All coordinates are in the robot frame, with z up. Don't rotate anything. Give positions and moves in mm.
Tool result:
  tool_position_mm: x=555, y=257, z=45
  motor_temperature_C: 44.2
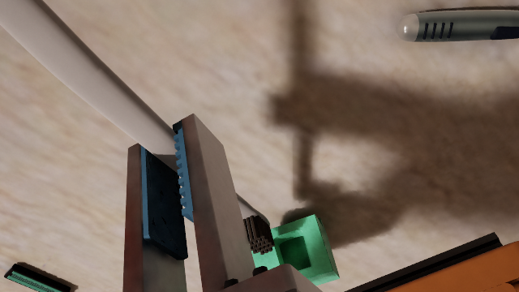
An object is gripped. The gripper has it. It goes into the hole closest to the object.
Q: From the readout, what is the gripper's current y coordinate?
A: 257 mm
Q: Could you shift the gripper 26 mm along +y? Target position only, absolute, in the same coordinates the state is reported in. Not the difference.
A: x=555, y=283, z=45
